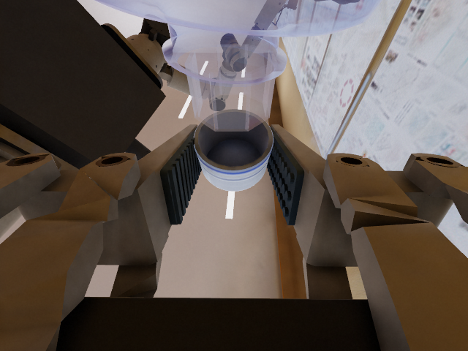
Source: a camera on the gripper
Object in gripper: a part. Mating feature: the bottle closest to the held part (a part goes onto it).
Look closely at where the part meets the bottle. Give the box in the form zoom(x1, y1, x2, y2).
zoom(160, 70, 290, 200)
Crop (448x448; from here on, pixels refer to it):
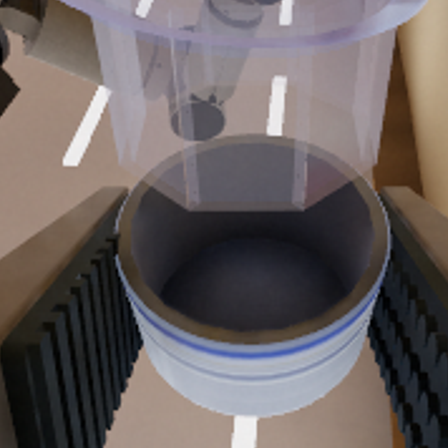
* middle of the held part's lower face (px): (252, 228)
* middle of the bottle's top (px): (249, 137)
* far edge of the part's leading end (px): (250, 131)
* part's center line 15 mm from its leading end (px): (253, 298)
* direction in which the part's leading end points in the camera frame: [-0.01, -0.49, -0.87]
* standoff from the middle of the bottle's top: 12.0 mm
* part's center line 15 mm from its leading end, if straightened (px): (253, 315)
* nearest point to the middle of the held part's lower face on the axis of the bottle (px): (251, 227)
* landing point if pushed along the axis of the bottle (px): (250, 138)

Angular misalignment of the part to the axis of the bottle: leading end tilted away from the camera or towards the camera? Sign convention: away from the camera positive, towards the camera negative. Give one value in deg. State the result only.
-11.7

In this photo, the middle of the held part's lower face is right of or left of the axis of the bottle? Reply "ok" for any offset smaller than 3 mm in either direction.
ok
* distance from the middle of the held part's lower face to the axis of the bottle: 0.2 mm
